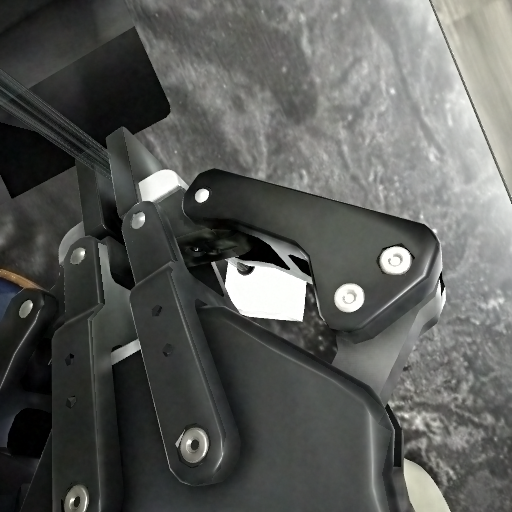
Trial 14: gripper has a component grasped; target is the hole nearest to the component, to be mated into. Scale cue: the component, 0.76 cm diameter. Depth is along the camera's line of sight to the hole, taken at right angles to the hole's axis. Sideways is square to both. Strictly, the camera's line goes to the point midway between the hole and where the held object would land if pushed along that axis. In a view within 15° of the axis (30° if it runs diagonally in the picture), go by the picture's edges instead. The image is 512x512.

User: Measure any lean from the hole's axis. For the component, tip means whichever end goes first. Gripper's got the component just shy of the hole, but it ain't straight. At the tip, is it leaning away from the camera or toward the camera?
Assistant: Toward

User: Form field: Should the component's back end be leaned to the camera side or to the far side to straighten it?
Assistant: The back end should be leaned 3° to the camera side.

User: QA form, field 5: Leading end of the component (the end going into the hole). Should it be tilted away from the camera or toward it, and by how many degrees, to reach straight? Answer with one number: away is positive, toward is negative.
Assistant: 3°

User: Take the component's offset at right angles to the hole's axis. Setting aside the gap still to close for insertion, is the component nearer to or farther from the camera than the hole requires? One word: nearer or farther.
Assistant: nearer

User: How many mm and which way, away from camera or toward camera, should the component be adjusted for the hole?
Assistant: 2 mm away from the camera.

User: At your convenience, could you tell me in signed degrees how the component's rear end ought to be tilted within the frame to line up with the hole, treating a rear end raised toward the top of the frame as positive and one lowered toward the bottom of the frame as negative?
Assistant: -3°

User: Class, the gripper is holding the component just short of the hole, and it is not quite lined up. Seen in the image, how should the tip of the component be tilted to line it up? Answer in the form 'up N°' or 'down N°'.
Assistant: up 3°

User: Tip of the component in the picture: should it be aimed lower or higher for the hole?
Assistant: higher
